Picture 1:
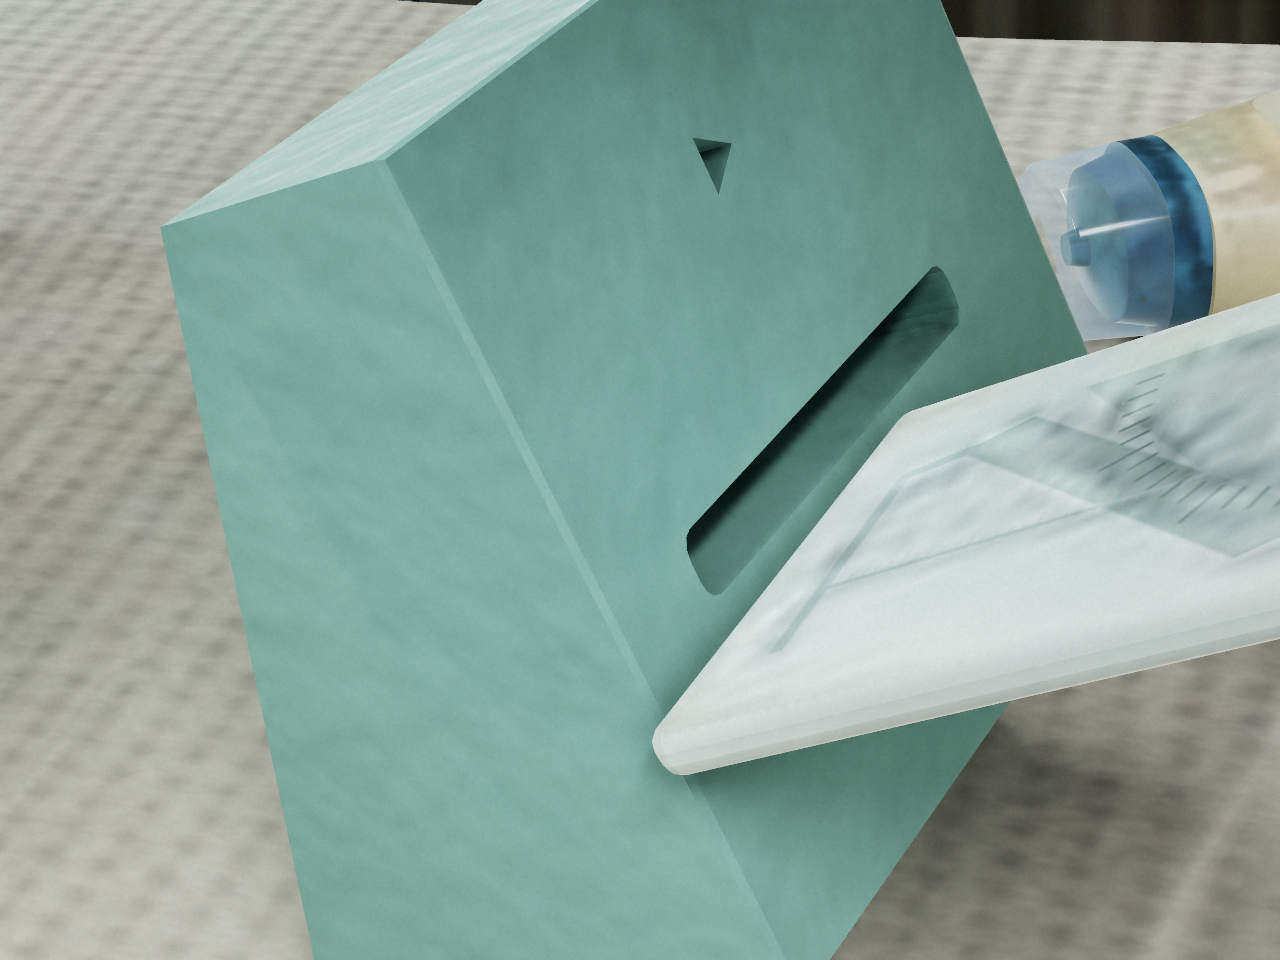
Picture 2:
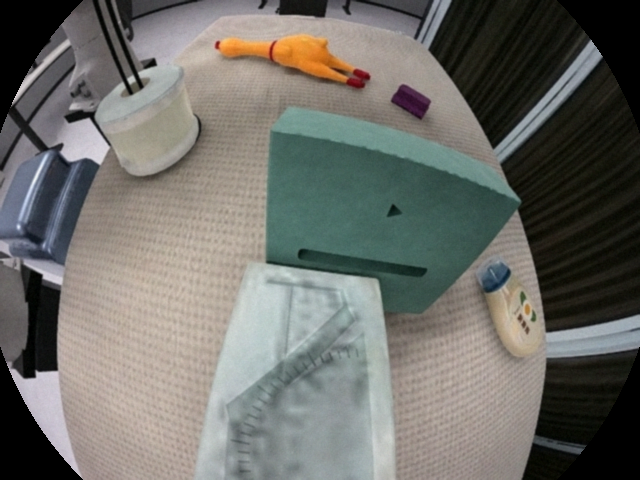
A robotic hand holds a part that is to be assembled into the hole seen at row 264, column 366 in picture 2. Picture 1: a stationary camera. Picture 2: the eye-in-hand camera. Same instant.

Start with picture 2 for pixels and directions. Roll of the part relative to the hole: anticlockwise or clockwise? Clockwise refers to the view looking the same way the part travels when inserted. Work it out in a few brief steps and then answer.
Across its leading end, its midline runs from (250,262) to (377,280)
Matched to the hole, that would run from (249,261) to (376,282)
So it's rolled about 2° anticlockwise
Answer: Anticlockwise
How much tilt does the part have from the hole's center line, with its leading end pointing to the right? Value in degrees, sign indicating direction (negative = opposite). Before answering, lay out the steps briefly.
Leading end at (314,272)
50 mm back along its center line: (306,351)
If it were straight, that would be at (306,355)
The difference has a component of 1.7 px to the right
At about 2.12 px/mm, that's 1.7 / 2.12 = 0.8 mm
Its back end leans asin(0.8 / 50) = 1° that way, so its leading end points to the left
Answer: -1
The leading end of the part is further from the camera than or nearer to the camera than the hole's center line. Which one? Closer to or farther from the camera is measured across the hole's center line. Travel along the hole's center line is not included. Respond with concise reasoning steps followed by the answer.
Picture 2: leading end at (314,272), hole at (366,264)
Picture 1: leading end at (790,584), hole at (833,419)
Let g be the gap along the axis, d the offset away from picture 2's camera, and s the offset to the right in picture 2
s ≈ -31.2 mm
In picture 2 it looks 2.1 mm out along the axis: 0.79 g + 0.61 d + 0.09 s = 2.1
In picture 1 it looks 20.5 mm across the axis (down is positive): 0.8 d - 0.6 s = 20.5
Solving: g = 4.5 mm, d = 2.2 mm
Answer: Further
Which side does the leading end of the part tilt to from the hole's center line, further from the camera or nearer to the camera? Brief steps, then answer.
If it were straight, the part would be seen about 54° from end-on
It's seen about 48° from end-on
Its back end leans 54 - 48 = 6° nearer to the camera, so its leading end points further from the camera
Answer: Further
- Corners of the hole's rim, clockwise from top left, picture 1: (939,259), (964,317), (711,604), (679,539)
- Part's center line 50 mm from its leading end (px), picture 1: (1100,499)
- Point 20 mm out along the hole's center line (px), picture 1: (952,396)
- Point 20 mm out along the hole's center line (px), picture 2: (369,293)
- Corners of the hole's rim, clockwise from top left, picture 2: (298,247), (429,268), (421,277), (297,259)
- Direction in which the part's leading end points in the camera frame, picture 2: [0.06, -0.64, 0.77]
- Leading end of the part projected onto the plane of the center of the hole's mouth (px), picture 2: (314,266)
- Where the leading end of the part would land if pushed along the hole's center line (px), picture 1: (764,588)
